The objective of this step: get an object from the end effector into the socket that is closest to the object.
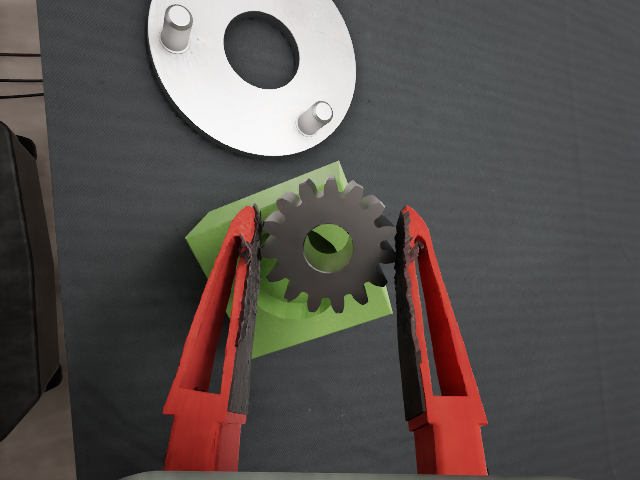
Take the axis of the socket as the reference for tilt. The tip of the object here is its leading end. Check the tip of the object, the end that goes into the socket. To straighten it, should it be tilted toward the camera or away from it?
Toward the camera
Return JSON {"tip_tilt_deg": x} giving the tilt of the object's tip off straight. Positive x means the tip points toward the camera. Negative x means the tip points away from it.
{"tip_tilt_deg": -10}
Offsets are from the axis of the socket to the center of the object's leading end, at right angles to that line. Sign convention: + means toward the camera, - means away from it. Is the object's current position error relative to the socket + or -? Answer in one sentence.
The error is +.
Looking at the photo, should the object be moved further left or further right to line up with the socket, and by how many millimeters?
Further left, 11.8 mm
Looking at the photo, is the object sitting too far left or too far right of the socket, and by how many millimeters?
Too far right, 11.8 mm
